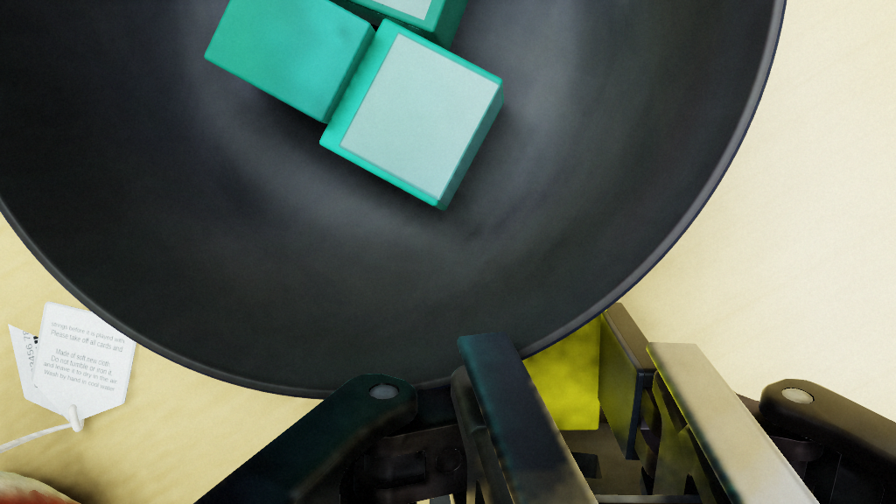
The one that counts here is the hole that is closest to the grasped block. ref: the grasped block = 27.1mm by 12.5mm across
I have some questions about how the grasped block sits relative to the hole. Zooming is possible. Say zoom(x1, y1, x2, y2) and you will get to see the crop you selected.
zoom(410, 234, 680, 504)
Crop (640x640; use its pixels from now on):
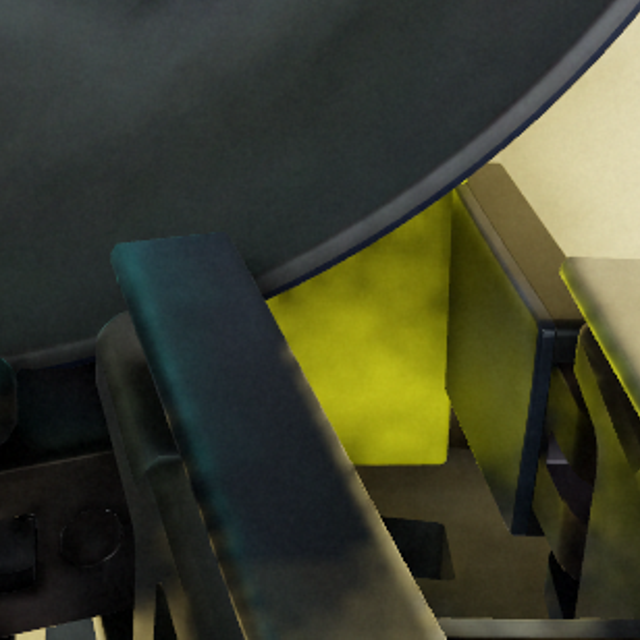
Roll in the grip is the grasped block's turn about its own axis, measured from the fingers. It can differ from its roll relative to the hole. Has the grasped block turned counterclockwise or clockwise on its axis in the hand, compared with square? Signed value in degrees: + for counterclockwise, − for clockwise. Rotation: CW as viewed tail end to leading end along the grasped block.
7
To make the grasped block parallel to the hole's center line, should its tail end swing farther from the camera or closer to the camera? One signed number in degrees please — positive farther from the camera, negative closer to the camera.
1
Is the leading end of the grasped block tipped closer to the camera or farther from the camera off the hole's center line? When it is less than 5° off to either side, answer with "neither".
neither
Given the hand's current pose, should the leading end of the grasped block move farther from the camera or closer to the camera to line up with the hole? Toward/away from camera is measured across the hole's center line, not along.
closer
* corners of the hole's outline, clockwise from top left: (166, 493), (444, 523), (455, 581), (150, 548)
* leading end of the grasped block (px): (306, 446)
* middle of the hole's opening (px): (302, 535)
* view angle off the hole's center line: 69°
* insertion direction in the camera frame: [-0.05, 1.00, 0.08]
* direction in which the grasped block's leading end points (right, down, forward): [-0.05, 0.99, 0.10]
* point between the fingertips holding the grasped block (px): (315, 242)
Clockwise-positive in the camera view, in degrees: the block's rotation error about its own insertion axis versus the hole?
-17°
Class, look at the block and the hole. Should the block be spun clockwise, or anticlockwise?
clockwise
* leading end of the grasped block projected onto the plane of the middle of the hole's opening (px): (302, 513)
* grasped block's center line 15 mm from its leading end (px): (315, 310)
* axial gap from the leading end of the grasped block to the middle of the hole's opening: 7.4 mm
